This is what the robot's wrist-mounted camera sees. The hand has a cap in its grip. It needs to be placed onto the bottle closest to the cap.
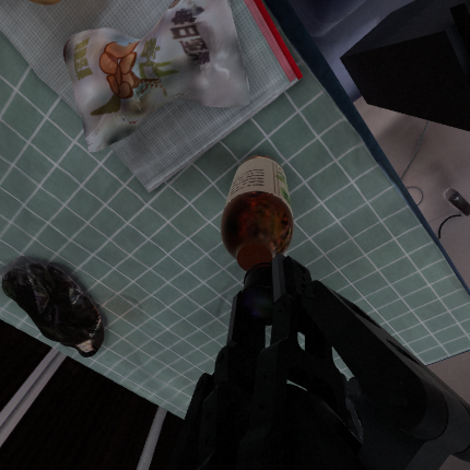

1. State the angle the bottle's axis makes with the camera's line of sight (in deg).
38°

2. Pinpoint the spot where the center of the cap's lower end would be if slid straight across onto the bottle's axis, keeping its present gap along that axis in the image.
[253, 281]

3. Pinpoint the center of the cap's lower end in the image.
[269, 284]

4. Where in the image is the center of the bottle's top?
[254, 259]

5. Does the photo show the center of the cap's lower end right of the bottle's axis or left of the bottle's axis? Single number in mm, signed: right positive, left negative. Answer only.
10.4

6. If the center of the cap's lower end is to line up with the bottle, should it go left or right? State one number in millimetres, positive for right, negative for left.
-10.4

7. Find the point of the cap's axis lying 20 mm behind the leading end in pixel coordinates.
[264, 305]

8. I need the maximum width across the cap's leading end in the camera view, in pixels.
52 px

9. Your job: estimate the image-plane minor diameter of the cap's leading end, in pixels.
42 px

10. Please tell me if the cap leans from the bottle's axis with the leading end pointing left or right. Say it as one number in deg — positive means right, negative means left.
8

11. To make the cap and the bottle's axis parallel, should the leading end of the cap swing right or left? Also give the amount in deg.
left, 8°

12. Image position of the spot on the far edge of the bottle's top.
[254, 273]

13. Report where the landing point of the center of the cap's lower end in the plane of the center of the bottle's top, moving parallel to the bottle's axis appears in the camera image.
[269, 261]

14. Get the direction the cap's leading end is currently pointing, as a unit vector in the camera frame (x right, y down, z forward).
[0.18, -0.38, 0.91]

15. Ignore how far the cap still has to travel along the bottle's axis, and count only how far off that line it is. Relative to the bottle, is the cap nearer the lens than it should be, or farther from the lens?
Farther

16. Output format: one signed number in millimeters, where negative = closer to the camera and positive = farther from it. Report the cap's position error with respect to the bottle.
2.0

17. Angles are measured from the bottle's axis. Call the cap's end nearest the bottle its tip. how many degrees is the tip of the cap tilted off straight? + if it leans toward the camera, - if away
-6°

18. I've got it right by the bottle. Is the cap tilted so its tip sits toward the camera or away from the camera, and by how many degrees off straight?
Tip away from the camera, 6°
